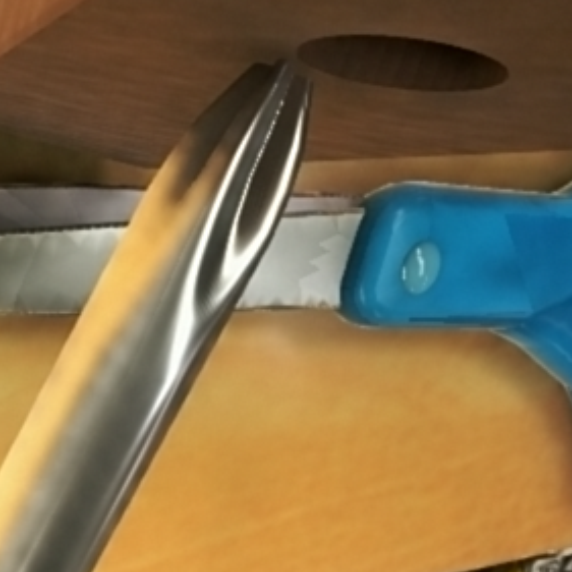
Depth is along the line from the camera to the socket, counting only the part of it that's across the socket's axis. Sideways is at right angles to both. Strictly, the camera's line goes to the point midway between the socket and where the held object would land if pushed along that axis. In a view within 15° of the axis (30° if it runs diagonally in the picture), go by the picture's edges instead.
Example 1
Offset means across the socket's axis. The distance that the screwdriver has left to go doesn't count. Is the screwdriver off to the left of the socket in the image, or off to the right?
It's off to the left.
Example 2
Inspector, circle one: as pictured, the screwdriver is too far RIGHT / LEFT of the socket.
Left
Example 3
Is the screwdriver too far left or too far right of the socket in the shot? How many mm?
Left, 4.2 mm
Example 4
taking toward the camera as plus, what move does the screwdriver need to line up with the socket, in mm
+2.0 mm
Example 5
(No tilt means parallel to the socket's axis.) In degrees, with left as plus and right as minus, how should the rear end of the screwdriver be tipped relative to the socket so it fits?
-10°
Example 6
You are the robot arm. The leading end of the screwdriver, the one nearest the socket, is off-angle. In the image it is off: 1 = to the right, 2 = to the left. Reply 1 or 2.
1
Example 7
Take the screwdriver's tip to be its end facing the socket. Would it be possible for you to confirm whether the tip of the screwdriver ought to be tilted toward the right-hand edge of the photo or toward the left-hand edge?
It ought to be tilted toward the left-hand edge.
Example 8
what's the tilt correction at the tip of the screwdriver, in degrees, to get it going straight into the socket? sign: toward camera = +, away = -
+13°
